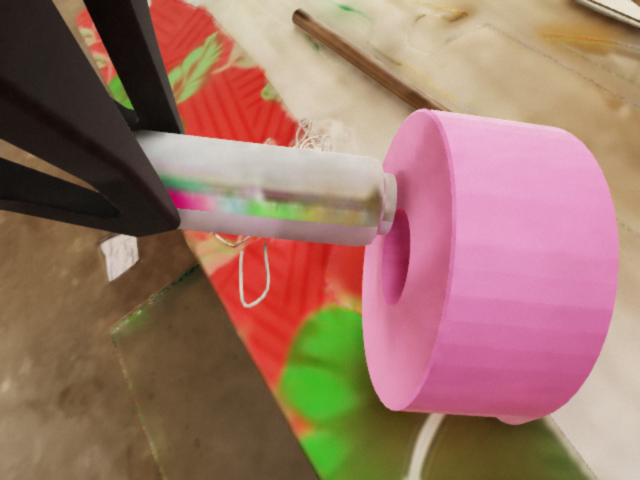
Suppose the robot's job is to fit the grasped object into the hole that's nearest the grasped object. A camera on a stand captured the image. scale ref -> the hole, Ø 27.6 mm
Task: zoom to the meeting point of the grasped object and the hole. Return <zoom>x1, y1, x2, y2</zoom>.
<zoom>170, 0, 560, 390</zoom>
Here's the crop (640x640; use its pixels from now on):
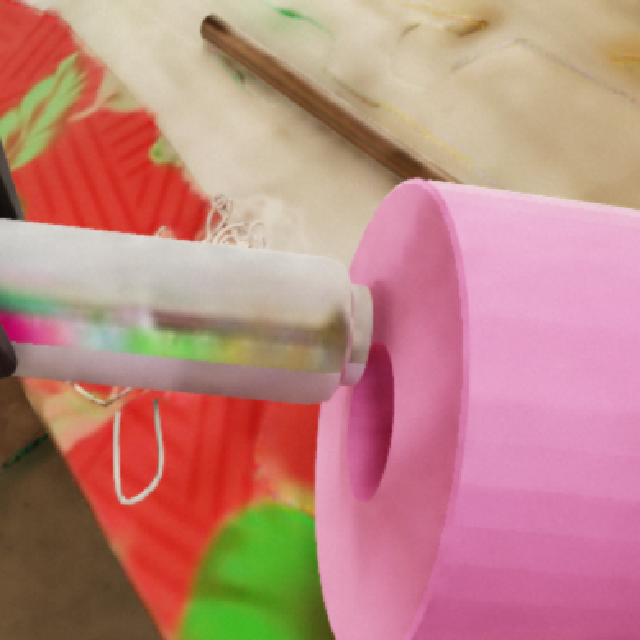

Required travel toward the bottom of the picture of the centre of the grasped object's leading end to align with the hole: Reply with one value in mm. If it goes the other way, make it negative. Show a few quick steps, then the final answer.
Leading end at [358, 336], hole at [368, 422]
Gap along the axis ≈ 2.3 mm
Pushed straight in, it lands at [370, 337]
Its miss has a component of 84.4 px toward the top of the picture
Scale that way ≈ 5.77 px/mm
Offset = 84.4 / 5.77 = 14.6 mm
Answer: +14.6

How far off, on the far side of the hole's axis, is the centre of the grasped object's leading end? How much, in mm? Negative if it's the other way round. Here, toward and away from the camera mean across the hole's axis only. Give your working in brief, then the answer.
Leading end at [358, 336], hole at [368, 422]
Gap along the axis ≈ 2.3 mm
Pushed straight in, it lands at [370, 337]
Its miss has a component of 7.3 px further from the camera
Scale that way ≈ 1.56 px/mm
Offset = 7.3 / 1.56 = 4.7 mm
Answer: +4.7

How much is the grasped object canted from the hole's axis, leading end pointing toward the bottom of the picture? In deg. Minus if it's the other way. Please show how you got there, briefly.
Leading end at [358, 336]
50 mm back along its center line: [69, 305]
If it were straight, that would be at [69, 302]
The difference has a component of 2.7 px toward the bottom of the picture
At about 5.95 px/mm, that's 2.7 / 5.95 = 0.5 mm
Its back end leans asin(0.5 / 50) = 1° that way, so its leading end points toward the top of the picture
Answer: -1

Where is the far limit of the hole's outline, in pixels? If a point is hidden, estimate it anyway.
[348, 415]

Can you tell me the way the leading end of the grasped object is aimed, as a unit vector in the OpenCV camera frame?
[0.99, 0.10, 0.11]
